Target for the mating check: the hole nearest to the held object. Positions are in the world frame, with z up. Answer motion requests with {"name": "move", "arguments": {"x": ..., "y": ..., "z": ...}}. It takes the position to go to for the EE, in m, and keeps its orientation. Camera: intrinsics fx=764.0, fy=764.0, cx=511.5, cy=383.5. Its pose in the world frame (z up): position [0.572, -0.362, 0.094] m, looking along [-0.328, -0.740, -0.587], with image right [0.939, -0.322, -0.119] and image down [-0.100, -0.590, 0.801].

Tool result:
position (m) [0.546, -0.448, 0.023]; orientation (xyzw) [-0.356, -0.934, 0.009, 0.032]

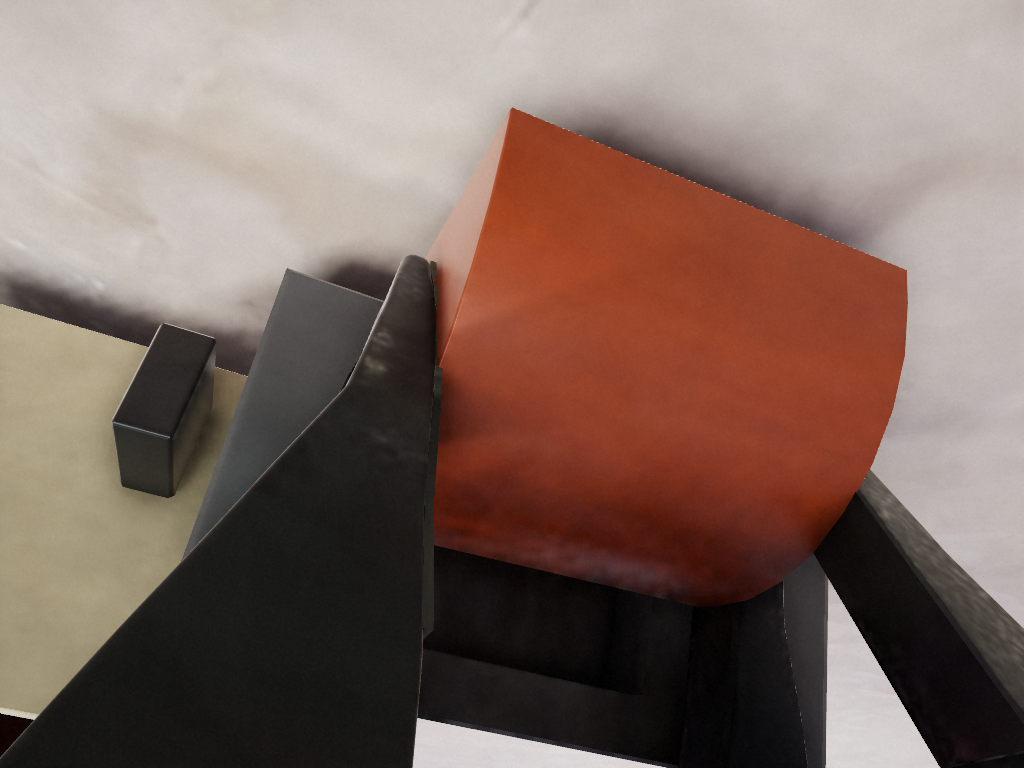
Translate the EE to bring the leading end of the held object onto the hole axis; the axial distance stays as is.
{"name": "move", "arguments": {"x": 0.542, "y": -0.448, "z": 0.035}}
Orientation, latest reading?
[-0.356, -0.934, 0.009, 0.032]
